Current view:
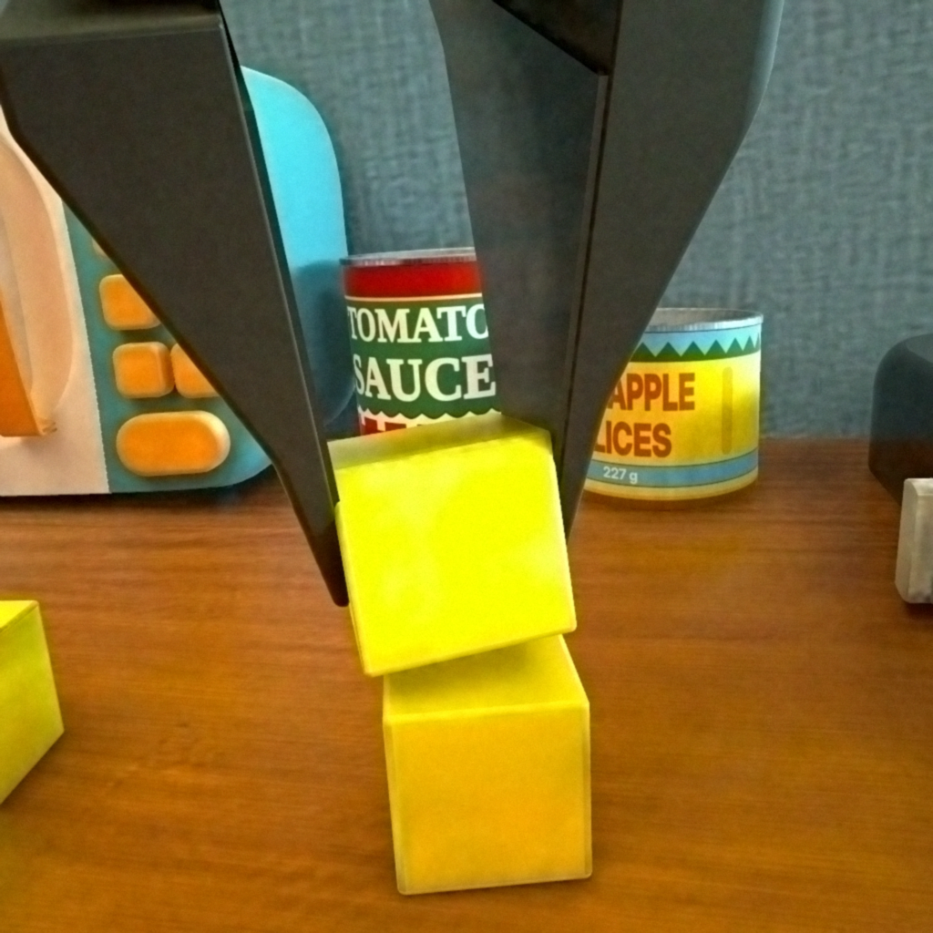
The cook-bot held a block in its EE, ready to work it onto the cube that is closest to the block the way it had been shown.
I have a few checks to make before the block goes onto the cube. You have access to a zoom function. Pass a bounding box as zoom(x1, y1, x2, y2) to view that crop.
zoom(290, 390, 700, 800)
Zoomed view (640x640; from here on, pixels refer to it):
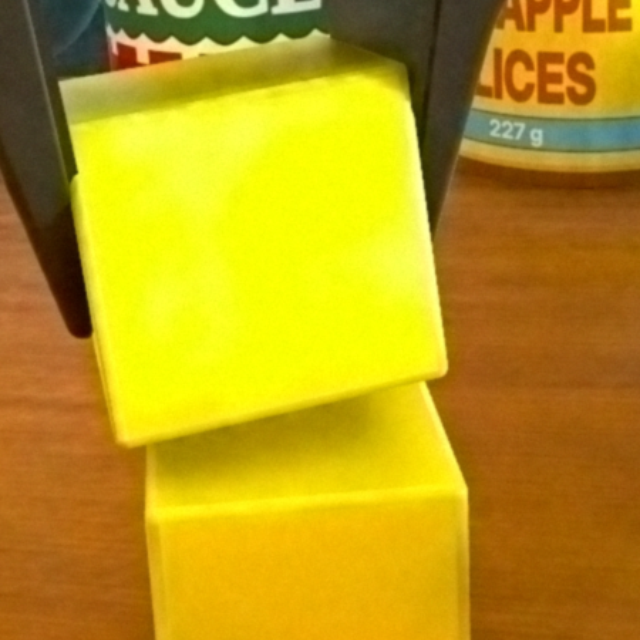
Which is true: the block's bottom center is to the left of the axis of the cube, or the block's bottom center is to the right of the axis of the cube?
left
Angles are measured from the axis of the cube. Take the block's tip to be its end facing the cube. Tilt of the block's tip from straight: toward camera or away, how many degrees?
Toward, 5.4°
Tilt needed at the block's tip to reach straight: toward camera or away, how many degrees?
Away, 5.4°
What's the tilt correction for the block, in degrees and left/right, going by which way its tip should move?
5.5° left
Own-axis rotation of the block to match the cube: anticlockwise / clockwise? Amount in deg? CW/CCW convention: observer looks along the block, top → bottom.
7.8° clockwise
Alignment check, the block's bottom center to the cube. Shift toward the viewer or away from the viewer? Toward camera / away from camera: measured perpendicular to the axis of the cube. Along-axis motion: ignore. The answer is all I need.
toward
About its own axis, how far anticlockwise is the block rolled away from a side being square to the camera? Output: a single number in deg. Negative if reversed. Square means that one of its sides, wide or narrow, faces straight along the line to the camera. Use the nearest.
8.0
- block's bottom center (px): [258, 364]
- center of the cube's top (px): [293, 422]
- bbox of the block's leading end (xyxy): [91, 292, 453, 454]
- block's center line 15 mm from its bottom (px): [234, 217]
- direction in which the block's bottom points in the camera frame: [0.15, 0.97, 0.18]
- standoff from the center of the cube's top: 5.4 mm
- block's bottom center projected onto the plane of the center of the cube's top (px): [261, 414]
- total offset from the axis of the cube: 3.7 mm
